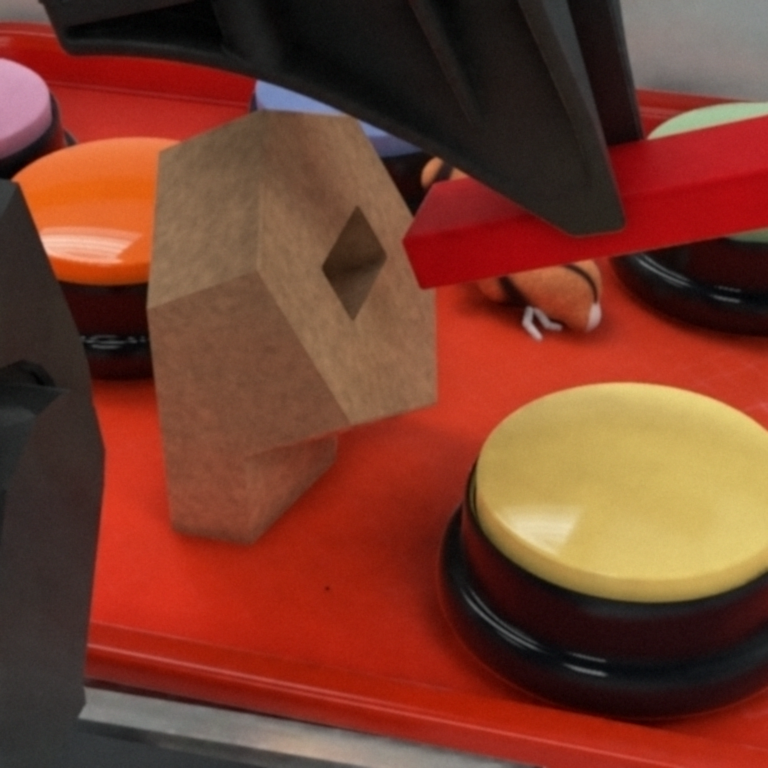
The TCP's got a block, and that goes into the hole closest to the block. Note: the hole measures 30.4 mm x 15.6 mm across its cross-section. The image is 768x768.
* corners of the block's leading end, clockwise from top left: (431, 182), (450, 233), (418, 293), (398, 240)
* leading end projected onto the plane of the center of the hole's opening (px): (354, 261)
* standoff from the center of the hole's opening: 19.5 mm
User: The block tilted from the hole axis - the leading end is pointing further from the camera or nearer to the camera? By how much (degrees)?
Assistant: 3° nearer
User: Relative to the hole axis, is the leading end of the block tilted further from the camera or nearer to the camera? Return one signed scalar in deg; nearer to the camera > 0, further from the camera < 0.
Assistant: 3
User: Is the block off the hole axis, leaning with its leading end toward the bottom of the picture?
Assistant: no
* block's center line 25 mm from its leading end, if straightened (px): (520, 203)
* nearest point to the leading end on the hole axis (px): (426, 237)
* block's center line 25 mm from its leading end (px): (526, 216)
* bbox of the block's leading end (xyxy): [398, 182, 450, 293]
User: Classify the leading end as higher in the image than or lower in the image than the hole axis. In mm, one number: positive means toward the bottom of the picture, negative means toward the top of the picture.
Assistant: -0.2
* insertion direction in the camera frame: [-0.84, 0.26, 0.48]
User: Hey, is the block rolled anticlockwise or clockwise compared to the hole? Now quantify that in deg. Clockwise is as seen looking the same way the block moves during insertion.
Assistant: 2° clockwise
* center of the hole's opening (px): (355, 262)
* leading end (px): (425, 236)
